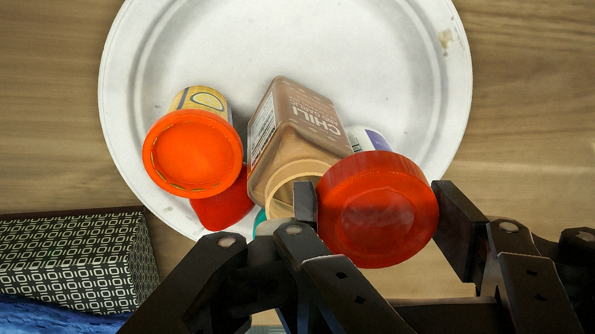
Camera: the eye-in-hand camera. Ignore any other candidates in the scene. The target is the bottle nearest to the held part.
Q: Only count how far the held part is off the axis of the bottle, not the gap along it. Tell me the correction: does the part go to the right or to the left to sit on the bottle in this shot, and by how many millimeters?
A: To the left, 24.7 millimeters

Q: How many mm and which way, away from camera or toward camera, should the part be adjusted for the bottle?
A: 9.3 mm away from the camera.

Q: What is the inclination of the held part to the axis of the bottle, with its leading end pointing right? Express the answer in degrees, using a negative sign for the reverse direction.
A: 3

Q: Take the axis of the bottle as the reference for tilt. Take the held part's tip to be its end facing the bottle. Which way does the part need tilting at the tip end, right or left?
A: Left

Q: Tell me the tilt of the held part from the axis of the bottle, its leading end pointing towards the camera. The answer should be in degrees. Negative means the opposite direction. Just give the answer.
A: -1
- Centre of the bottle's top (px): [308, 208]
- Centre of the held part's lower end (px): [370, 201]
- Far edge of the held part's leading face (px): [381, 244]
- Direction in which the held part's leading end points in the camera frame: [-0.04, -0.49, 0.87]
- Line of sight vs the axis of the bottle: 36°
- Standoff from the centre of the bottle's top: 19.6 mm
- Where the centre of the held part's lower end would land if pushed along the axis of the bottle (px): [359, 174]
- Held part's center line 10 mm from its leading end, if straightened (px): [377, 216]
